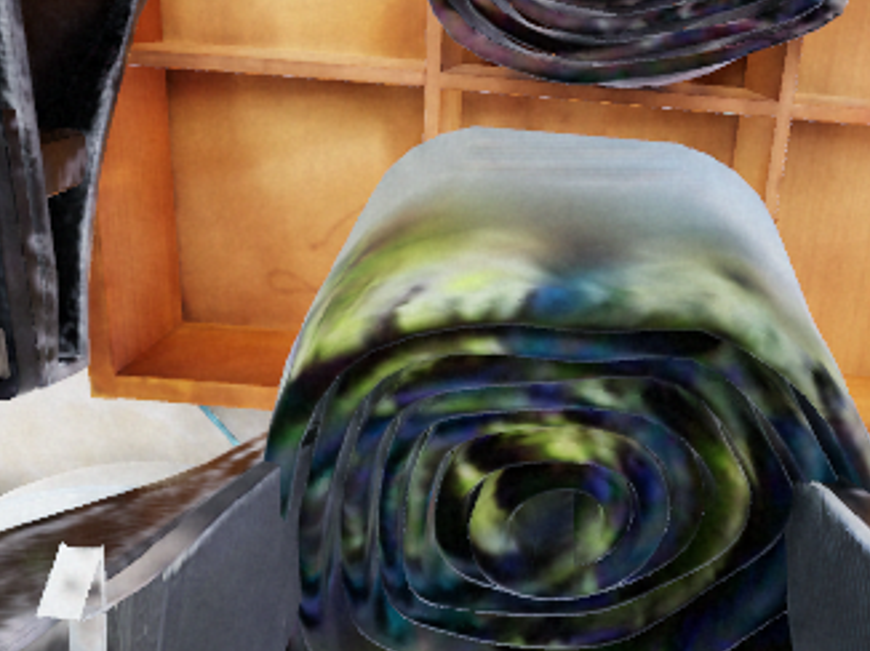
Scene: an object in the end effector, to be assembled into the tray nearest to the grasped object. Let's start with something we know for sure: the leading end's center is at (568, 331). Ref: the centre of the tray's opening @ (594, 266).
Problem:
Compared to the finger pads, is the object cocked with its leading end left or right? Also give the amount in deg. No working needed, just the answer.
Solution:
left, 1°
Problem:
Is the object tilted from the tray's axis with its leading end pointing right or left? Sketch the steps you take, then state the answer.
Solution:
Leading end at (568, 331)
50 mm back along its center line: (558, 509)
If it were straight, that would be at (569, 449)
The difference has a component of 11.3 px left
At about 7.03 px/mm, that's 11.3 / 7.03 = 1.6 mm
Its tail end leans asin(1.6 / 50) = 2° that way, so its leading end points right
Final answer: right
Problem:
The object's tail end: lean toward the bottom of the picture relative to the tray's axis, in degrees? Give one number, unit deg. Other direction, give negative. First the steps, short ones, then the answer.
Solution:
Leading end at (568, 331)
50 mm back along its center line: (558, 509)
If it were straight, that would be at (569, 449)
The difference has a component of 63.2 px toward the bottom of the picture
At about 6.24 px/mm, that's 63.2 / 6.24 = 10.1 mm
Its tail end leans asin(10.1 / 50) = 12° that way, so its leading end points toward the top of the picture
Final answer: 12
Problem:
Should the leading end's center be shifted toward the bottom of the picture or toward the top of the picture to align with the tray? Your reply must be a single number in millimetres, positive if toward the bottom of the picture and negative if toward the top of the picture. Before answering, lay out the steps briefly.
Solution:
Leading end at (568, 331), tray at (594, 266)
Gap along the axis ≈ 56.5 mm
Pushed straight in, it lands at (568, 257)
Its miss has a component of 9.0 px toward the top of the picture
Scale that way ≈ 3.82 px/mm
Offset = 9.0 / 3.82 = 2.4 mm
Final answer: 2.4
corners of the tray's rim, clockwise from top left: (439, 87), (777, 114), (730, 424), (429, 402)
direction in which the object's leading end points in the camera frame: [0.04, -0.51, 0.86]
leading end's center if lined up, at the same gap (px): (602, 342)
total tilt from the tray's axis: 12°
